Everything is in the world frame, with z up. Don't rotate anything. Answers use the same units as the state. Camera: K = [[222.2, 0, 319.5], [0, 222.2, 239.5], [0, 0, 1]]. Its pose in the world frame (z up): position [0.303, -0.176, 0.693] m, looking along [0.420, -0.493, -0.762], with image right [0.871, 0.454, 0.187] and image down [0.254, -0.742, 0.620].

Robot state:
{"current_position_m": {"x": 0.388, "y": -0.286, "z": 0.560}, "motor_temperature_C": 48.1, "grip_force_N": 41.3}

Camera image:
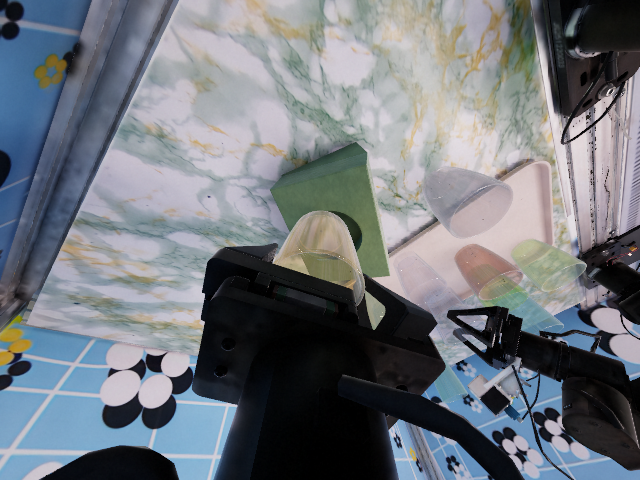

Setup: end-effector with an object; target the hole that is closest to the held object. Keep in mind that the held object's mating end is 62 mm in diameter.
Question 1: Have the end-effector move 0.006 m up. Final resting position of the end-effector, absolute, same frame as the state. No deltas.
{"x": 0.388, "y": -0.286, "z": 0.566}
